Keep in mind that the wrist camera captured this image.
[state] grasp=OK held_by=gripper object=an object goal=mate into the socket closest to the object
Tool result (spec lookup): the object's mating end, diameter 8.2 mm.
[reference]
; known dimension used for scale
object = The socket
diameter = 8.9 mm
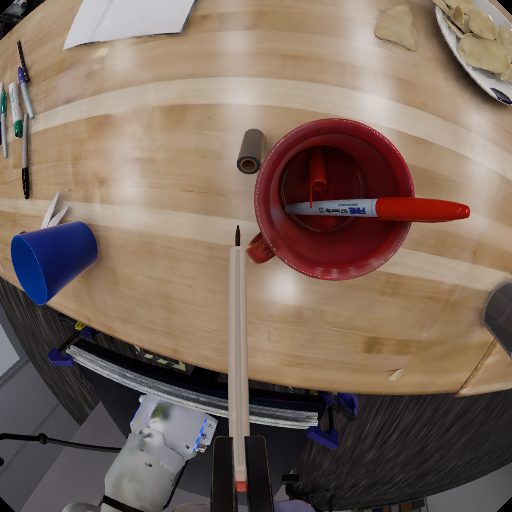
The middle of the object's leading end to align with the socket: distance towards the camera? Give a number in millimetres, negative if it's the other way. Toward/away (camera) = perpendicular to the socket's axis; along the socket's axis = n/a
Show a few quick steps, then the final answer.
Leading end at x=238, y=225, socket at x=248, y=165
Gap along the axis ≈ 50.1 mm
Pushed straight in, it lands at x=248, y=167
Its miss has a component of 2.3 px farther from the camera
Scale that way ≈ 1.16 px/mm
Offset = 2.3 / 1.16 = 2.0 mm
Answer: 2.0
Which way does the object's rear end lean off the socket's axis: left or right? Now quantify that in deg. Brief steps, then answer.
Leading end at x=238, y=225
50 mm back along its center line: x=237, y=317
If it were straight, that would be at x=223, y=315
The difference has a component of 14.1 px right
At about 2.3 px/mm, that's 14.1 / 2.3 = 6.1 mm
Its rear end leans asin(6.1 / 50) = 7° that way, so its leading end points left
Answer: right, 7 deg
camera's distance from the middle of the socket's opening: 16.4 cm
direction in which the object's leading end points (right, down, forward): [-0.03, -0.86, 0.51]
